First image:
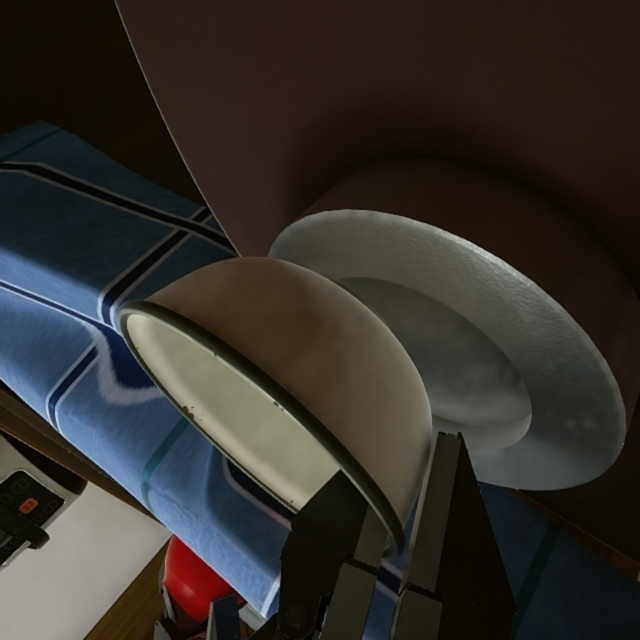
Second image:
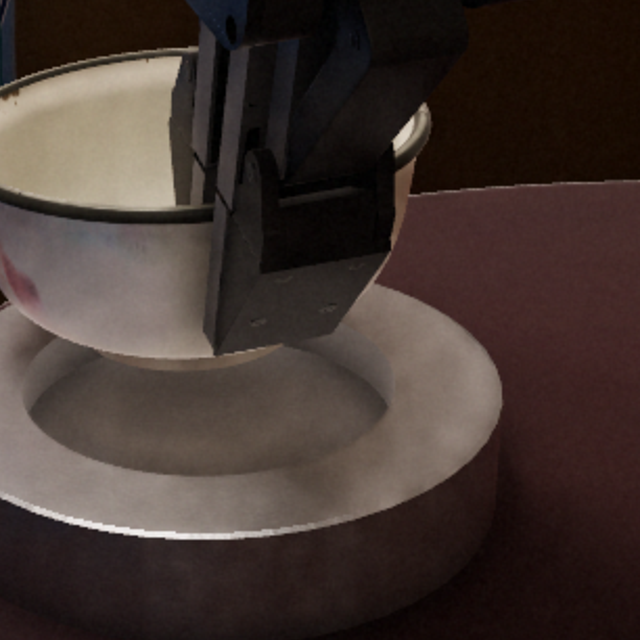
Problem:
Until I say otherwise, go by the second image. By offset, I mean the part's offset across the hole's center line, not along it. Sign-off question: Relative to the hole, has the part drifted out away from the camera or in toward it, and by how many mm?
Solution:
Out away from the camera, 26.7 mm

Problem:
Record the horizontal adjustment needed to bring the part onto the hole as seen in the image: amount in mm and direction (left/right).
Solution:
3.7 mm right

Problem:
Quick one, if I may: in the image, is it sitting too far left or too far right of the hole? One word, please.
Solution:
left
